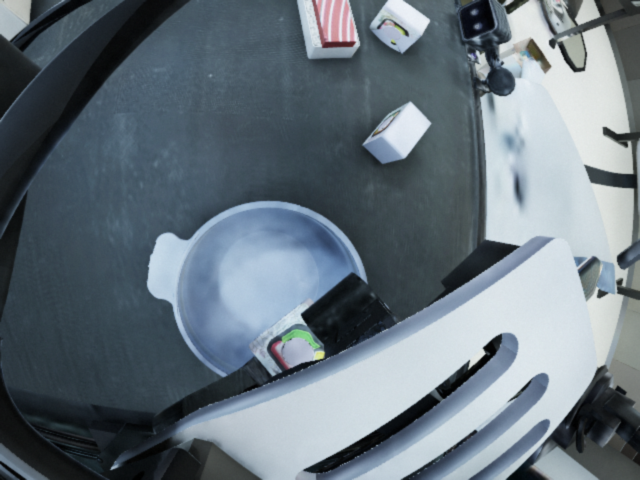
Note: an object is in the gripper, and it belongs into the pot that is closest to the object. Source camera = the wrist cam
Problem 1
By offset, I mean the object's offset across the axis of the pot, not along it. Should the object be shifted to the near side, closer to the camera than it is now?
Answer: Yes

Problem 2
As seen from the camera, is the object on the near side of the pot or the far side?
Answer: far

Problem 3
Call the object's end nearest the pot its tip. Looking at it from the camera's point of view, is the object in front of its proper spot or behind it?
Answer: behind

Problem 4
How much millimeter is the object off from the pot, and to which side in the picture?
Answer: 13 mm to the right

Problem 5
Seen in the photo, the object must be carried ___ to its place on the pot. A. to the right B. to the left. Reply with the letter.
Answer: B

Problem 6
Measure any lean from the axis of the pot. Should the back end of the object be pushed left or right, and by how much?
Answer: Right, 13°

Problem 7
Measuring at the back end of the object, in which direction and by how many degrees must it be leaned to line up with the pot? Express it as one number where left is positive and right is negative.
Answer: -13°

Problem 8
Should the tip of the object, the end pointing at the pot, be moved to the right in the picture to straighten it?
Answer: No

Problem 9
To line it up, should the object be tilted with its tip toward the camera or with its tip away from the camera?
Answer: Tilt it 16° with its tip toward the camera.
